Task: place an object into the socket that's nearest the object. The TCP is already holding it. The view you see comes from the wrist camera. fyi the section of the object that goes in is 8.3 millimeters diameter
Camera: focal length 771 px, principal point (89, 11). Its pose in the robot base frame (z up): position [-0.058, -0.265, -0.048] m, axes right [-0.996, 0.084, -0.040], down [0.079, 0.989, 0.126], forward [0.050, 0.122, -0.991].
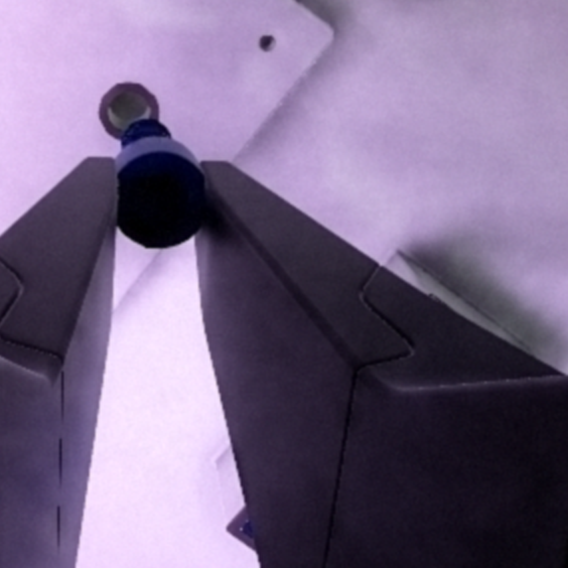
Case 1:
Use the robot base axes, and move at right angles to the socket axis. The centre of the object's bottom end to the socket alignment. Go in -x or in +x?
+x
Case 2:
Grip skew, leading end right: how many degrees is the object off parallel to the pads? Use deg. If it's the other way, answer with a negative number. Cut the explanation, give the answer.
0
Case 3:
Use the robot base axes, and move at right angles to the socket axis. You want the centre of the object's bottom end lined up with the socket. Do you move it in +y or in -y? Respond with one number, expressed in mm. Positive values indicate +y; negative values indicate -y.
3.9
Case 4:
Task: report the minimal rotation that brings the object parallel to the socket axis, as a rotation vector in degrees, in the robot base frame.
[-2, 2, 0]
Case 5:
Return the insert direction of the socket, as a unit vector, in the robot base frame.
[0.00, 0.00, -1.00]
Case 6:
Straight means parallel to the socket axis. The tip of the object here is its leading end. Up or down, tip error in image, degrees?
Down 2°
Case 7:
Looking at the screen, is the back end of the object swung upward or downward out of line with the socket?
upward
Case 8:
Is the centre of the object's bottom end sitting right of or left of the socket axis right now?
Right
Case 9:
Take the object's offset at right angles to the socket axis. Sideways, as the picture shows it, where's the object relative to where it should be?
Too far right
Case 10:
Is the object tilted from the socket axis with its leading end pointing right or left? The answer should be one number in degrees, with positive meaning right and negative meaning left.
-2
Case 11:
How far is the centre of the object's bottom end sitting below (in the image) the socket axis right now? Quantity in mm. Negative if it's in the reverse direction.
-4.1
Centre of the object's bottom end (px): (146, 142)
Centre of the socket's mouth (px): (129, 112)
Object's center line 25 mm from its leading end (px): (158, 192)
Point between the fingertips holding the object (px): (146, 195)
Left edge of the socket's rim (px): (108, 112)
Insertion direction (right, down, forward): [0.04, -0.13, 0.99]
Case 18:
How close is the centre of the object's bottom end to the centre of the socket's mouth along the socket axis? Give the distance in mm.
Unclear when looking along the axis: probably 21 to 38 mm. A look from the side would settle it.
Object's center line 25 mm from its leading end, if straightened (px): (152, 198)
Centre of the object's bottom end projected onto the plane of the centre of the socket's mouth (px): (140, 93)
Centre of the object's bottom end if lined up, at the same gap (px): (131, 166)
